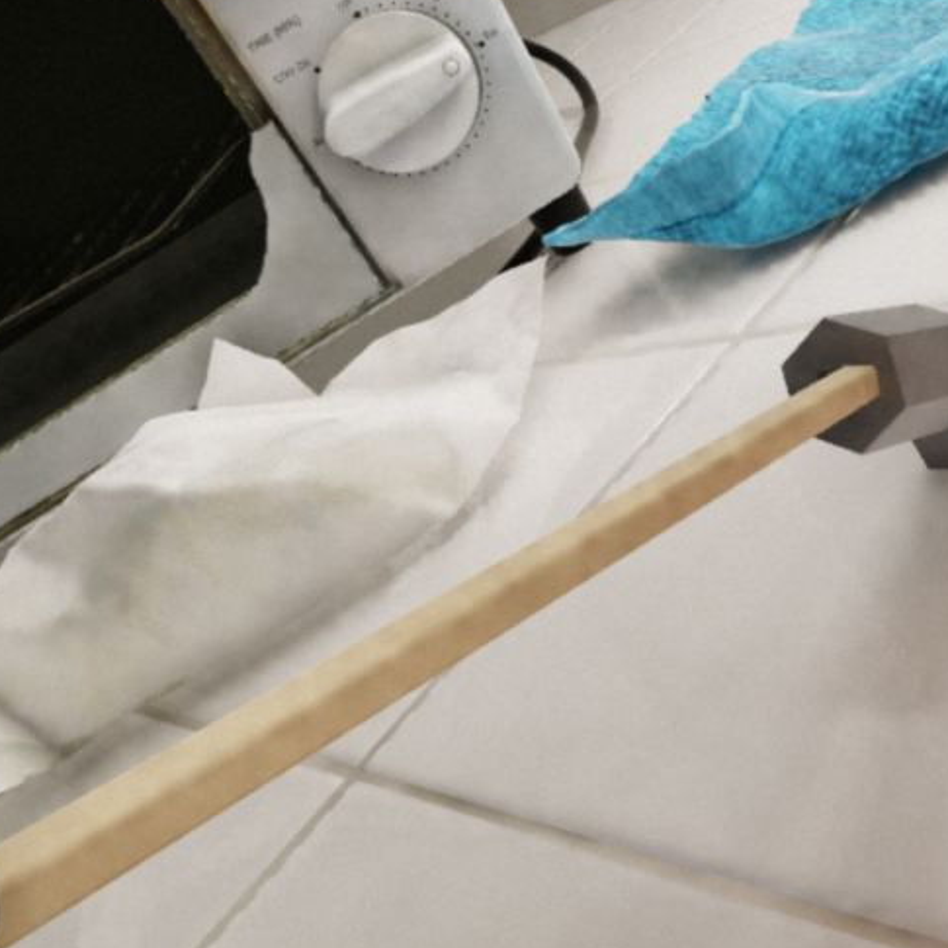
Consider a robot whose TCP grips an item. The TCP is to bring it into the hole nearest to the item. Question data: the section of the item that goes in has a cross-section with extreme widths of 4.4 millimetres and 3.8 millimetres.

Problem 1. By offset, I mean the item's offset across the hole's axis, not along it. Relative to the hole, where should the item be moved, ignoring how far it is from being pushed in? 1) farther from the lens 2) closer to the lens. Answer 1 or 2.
1
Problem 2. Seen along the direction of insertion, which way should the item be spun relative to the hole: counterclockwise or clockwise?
It should be spun counterclockwise.
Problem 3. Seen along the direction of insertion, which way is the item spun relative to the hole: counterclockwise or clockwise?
It's spun clockwise.
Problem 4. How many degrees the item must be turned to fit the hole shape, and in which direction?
12.8° counterclockwise
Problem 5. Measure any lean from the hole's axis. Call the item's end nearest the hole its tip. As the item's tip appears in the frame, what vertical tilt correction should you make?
Tip tilted down
